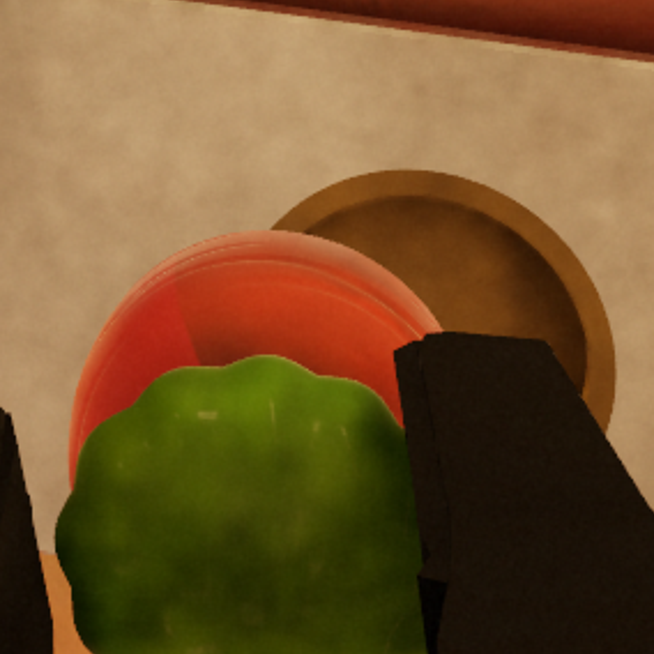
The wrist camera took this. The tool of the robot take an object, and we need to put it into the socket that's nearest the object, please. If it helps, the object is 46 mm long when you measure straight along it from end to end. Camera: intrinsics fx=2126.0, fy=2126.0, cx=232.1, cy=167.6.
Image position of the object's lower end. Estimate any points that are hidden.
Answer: x=270, y=425
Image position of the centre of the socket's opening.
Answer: x=410, y=369
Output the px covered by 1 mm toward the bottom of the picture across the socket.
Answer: 8.2
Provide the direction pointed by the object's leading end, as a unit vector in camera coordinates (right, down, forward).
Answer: [0.05, -0.11, 0.99]
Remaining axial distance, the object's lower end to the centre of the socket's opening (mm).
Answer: Can't tell exactly when looking along the axis: probably 46 to 72 mm. A side view would settle it.
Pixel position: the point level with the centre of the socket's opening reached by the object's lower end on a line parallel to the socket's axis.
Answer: x=323, y=311
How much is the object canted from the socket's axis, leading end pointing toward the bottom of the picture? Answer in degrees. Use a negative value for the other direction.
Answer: +0.7
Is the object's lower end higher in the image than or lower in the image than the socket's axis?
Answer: Higher
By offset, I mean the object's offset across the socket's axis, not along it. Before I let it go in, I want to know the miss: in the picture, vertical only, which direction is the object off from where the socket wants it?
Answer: Up
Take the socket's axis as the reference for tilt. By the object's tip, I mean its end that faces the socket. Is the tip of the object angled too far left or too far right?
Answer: Too far left
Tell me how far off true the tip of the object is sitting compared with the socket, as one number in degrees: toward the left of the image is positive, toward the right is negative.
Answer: 4.9°
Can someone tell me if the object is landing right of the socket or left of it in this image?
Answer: It's landing left of it.
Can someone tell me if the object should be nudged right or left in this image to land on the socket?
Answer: It should be nudged right.
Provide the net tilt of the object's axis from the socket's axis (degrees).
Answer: 4.9
